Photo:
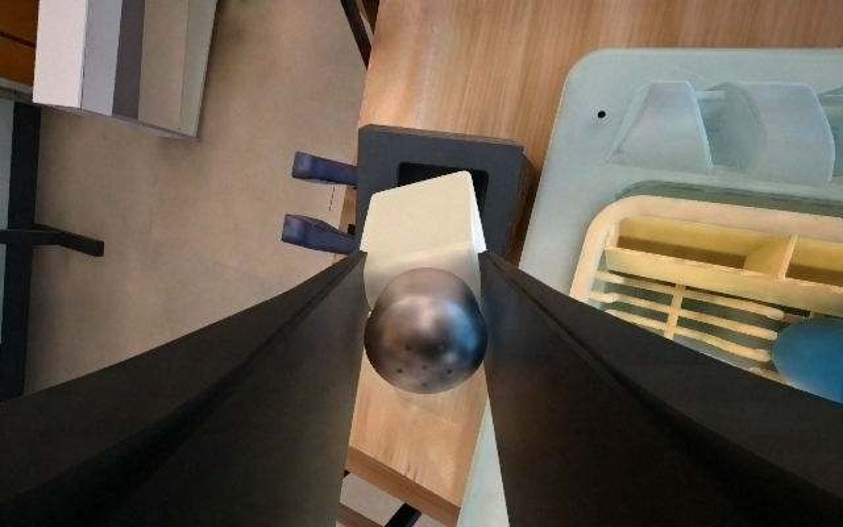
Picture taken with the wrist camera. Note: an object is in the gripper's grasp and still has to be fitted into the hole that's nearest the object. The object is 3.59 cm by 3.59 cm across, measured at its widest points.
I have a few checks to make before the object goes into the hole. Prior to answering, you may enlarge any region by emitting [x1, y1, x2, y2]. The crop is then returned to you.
[250, 100, 580, 430]
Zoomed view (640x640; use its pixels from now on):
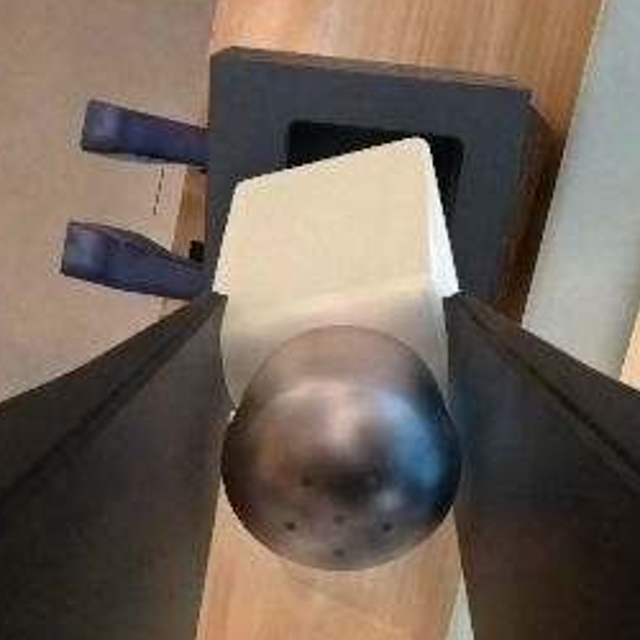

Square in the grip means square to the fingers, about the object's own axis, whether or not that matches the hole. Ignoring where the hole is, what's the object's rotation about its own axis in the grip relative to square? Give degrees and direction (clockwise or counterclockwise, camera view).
15° counterclockwise

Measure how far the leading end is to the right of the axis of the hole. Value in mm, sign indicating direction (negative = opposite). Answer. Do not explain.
-3

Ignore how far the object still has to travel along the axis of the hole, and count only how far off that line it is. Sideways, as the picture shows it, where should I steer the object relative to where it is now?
Further right

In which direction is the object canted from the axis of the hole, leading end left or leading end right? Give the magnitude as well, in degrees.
0 degrees

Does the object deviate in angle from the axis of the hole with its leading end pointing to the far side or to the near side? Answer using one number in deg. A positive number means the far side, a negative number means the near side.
-2

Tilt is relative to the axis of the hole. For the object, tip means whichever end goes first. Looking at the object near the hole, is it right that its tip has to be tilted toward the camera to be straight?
No

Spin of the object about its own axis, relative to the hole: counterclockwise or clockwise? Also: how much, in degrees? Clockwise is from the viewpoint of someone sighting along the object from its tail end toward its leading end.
Counterclockwise, 20 degrees

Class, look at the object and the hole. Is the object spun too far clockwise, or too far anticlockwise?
anticlockwise

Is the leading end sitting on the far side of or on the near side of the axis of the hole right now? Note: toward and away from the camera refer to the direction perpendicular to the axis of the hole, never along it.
Near side

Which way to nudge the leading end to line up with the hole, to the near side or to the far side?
Far side
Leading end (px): (351, 248)
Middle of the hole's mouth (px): (365, 216)
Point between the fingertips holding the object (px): (329, 316)
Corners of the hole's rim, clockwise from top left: (285, 118), (466, 138), (438, 304), (273, 287)
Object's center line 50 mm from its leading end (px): (347, 383)
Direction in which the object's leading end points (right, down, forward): [0.04, -0.43, 0.90]
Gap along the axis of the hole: 34 mm
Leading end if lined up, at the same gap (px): (367, 266)
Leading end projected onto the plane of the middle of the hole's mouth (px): (352, 201)
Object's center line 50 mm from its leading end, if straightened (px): (349, 371)
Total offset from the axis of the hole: 5 mm
